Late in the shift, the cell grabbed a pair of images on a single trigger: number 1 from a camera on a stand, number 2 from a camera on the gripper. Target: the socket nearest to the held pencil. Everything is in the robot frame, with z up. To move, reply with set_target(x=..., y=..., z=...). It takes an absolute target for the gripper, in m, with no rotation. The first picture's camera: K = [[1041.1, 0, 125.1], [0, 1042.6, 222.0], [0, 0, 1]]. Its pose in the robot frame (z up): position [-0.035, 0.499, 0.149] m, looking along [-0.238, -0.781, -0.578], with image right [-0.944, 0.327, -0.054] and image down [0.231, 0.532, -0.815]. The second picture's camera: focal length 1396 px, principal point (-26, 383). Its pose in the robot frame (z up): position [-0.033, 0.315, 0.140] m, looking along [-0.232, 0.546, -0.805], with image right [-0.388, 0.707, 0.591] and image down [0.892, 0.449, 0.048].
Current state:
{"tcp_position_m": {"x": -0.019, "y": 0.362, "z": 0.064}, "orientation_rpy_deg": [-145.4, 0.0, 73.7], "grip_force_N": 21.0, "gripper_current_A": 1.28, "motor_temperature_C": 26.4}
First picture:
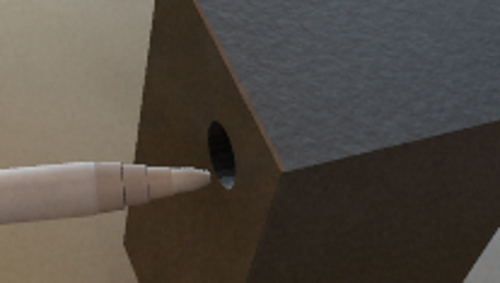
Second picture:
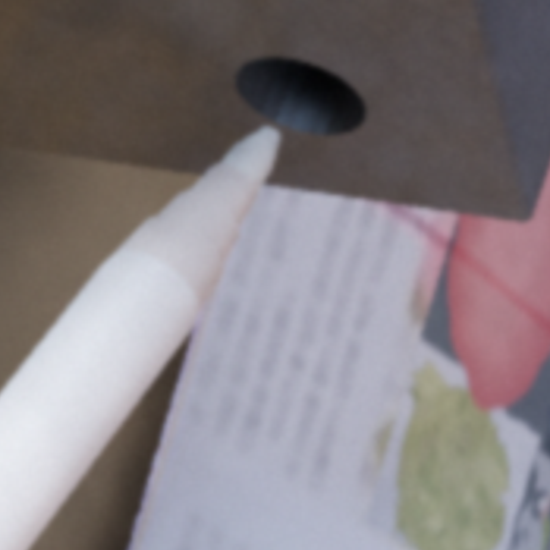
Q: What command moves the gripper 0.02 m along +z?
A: set_target(x=-0.019, y=0.362, z=0.084)
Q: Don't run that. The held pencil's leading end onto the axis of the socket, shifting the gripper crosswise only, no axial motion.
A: set_target(x=-0.019, y=0.361, z=0.067)
